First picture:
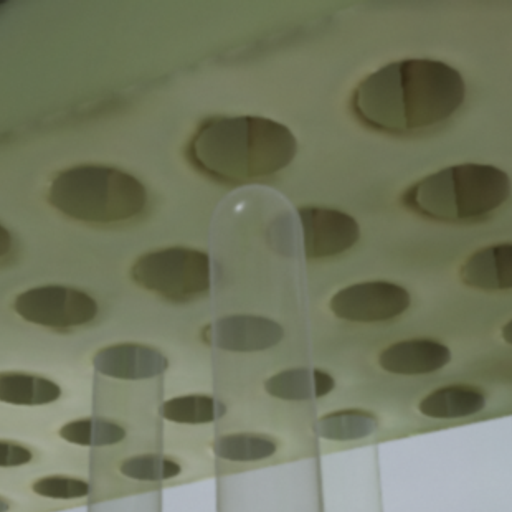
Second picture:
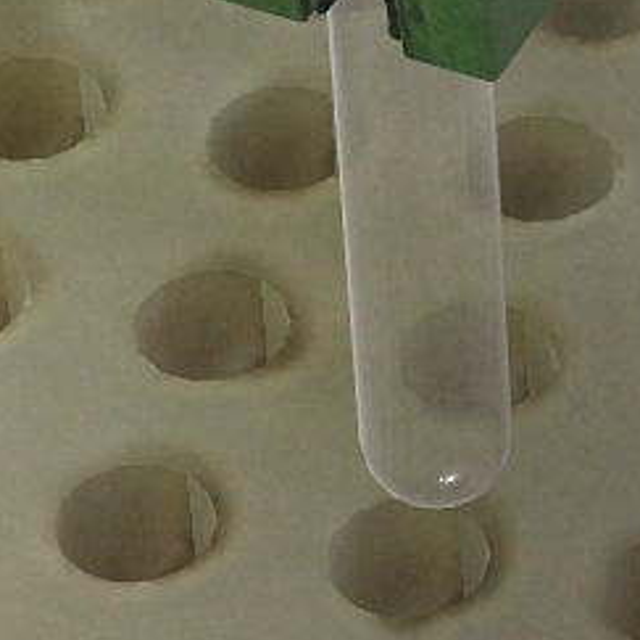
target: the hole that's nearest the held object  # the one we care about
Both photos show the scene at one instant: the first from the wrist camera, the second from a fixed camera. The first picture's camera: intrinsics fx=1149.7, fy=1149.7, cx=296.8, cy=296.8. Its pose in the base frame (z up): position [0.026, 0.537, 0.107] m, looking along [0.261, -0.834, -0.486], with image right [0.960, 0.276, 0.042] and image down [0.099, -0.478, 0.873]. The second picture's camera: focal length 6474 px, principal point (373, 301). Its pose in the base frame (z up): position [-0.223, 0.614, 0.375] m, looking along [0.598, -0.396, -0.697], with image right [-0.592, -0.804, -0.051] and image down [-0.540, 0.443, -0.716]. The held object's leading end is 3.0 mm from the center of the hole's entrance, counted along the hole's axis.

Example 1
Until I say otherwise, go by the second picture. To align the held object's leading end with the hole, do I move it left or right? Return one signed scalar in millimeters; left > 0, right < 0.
2.7
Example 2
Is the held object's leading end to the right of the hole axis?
Yes
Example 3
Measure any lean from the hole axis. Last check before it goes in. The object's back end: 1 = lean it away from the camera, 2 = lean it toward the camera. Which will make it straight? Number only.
2
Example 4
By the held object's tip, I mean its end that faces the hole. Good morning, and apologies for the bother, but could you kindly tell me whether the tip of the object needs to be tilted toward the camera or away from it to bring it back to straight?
Away
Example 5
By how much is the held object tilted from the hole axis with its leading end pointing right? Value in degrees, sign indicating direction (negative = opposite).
0.0
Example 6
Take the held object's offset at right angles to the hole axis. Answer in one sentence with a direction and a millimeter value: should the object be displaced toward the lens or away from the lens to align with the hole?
It should be displaced 4.1 mm toward the lens.
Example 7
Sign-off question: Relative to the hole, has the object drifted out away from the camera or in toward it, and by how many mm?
Out away from the camera, 4.1 mm
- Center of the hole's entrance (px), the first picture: (246, 148)
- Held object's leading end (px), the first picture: (253, 191)
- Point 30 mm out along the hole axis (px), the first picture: (252, 374)
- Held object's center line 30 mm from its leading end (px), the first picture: (265, 420)
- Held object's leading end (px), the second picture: (439, 487)
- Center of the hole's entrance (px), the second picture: (407, 557)
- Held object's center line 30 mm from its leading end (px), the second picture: (420, 186)
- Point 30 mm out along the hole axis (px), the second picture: (387, 267)
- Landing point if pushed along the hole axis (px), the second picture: (440, 515)
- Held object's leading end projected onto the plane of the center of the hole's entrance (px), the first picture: (252, 171)
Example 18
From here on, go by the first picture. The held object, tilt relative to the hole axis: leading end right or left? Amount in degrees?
Left, 1.2°
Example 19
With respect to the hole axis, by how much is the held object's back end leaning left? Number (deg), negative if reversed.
-1.2
